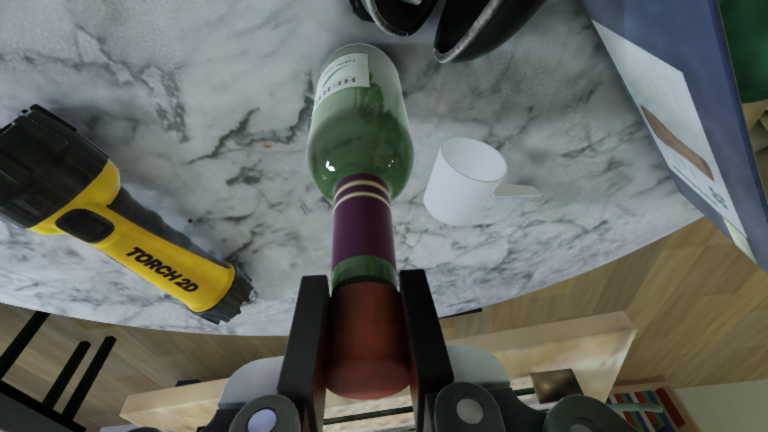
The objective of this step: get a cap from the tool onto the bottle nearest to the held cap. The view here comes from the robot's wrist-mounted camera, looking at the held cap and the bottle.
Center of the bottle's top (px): x=364, y=296
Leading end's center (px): x=366, y=307
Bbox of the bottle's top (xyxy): [331, 275, 398, 314]
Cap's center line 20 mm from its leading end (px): x=368, y=373
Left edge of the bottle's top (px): x=330, y=297
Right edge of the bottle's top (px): x=398, y=294
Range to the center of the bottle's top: 11.1 cm
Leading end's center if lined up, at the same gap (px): x=365, y=308
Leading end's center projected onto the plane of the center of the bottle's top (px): x=366, y=295
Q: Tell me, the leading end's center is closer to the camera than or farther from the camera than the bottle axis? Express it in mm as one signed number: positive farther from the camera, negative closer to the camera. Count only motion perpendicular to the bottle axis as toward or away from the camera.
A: -0.2
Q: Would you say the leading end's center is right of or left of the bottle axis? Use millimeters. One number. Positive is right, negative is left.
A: 0.4
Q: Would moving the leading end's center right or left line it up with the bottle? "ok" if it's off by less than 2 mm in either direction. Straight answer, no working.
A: ok
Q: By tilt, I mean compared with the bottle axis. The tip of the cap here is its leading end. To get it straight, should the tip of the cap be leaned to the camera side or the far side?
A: Lean it 3° to the camera side.
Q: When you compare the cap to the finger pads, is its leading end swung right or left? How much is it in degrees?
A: 0°
